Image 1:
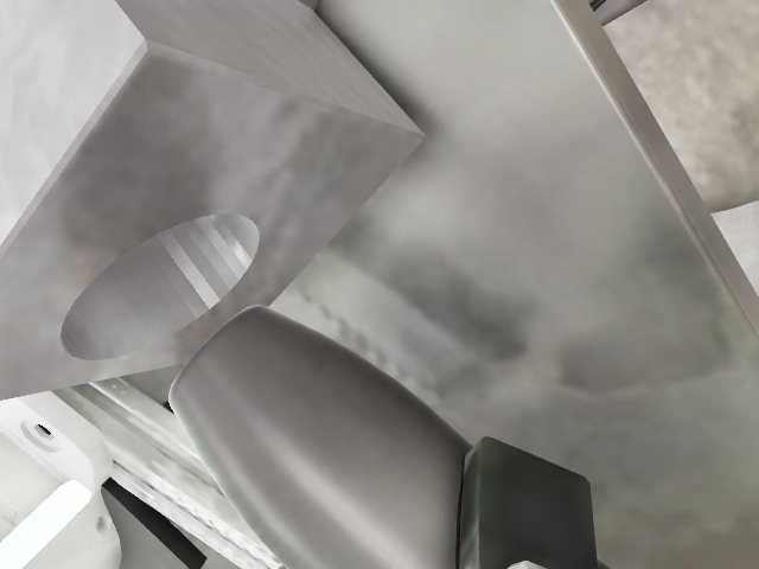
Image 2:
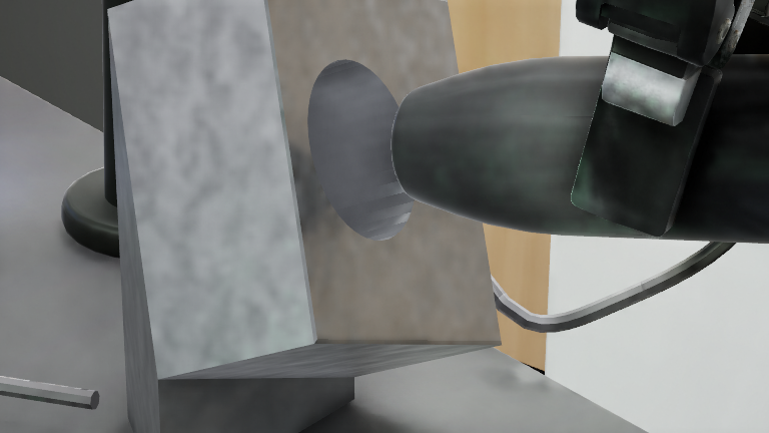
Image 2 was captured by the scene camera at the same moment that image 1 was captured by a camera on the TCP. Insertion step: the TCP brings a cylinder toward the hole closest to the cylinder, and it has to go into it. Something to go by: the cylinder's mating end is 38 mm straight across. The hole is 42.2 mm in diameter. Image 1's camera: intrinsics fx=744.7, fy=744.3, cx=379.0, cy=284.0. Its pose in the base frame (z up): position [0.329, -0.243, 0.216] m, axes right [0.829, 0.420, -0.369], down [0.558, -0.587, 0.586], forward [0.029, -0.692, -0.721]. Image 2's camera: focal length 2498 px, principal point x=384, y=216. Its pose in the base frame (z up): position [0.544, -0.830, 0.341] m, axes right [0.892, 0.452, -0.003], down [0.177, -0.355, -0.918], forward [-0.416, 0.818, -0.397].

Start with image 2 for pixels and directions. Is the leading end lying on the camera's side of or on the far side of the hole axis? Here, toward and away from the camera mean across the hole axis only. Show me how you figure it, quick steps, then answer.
Image 2: leading end at x=414, y=144, hole at x=363, y=149
Image 1: leading end at x=212, y=349, hole at x=167, y=290
Let g be the gap along the axis, d the offset away from image 2's camera, and s the offset downward in image 2
s ≈ 1.9 mm
In image 2 it looks 11.4 mm out along the axis: 0.84 g + 0.54 d = 11.4
In image 1 it looks 14.0 mm out along the axis: 0.91 g - 0.31 d + 0.28 s = 14.0
Solving: g = 14.4 mm, d = -1.2 mm
=> Camera's side

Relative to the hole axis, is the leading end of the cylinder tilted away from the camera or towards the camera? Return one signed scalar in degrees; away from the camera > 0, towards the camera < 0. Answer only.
-2

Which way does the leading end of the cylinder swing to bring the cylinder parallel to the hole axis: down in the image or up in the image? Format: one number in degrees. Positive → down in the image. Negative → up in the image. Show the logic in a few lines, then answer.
Leading end at x=414, y=144
50 mm back along its center line: x=618, y=146
If it were straight, that would be at x=606, y=91
The difference has a component of 56.4 px down in the image
At about 4.67 px/mm, that's 56.4 / 4.67 = 12.1 mm
Its rear end leans asin(12.1 / 50) = 14° that way, so its leading end points up in the image
=> 14
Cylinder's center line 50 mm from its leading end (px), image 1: x=410, y=530
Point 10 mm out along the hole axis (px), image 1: x=195, y=329
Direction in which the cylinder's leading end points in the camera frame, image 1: [-0.75, -0.66, 0.08]
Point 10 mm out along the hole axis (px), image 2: x=399, y=139
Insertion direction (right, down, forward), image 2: [-0.81, 0.21, 0.54]
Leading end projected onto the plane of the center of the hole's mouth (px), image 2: x=362, y=158
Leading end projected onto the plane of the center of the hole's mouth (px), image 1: x=172, y=292

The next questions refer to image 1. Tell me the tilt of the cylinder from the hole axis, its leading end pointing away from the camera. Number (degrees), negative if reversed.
-8

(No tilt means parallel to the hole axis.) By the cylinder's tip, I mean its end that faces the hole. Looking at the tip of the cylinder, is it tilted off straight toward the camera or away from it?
Toward
